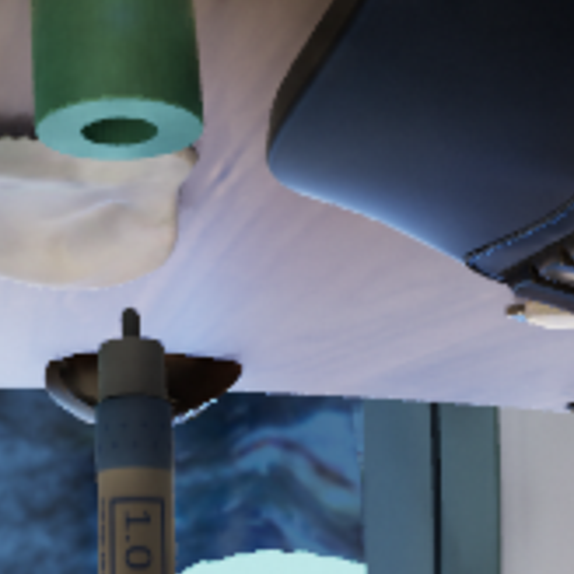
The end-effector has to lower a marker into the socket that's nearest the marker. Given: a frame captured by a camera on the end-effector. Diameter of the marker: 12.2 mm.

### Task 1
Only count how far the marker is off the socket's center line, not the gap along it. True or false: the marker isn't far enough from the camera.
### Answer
True
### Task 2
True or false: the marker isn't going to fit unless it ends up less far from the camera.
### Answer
False
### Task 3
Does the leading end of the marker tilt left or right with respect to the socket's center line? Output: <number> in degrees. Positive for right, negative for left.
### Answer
0
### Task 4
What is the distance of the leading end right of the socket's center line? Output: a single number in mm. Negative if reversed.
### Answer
0.3
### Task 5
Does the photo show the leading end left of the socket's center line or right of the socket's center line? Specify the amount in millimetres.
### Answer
Right, 0.3 mm
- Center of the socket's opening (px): (119, 131)
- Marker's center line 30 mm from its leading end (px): (135, 492)
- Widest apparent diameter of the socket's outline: 78 px
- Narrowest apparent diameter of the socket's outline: 29 px
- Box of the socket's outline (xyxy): [80, 117, 158, 145]
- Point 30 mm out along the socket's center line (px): (127, 295)
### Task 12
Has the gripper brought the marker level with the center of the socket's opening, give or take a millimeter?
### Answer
No
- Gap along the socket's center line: 34.1 mm
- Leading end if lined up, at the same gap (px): (128, 319)
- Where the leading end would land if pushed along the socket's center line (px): (120, 111)
